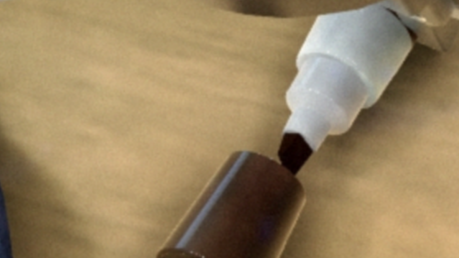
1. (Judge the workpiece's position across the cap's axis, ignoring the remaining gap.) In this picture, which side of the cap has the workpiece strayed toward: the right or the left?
It has strayed toward the right.
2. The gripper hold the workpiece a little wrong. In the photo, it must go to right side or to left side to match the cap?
Left side
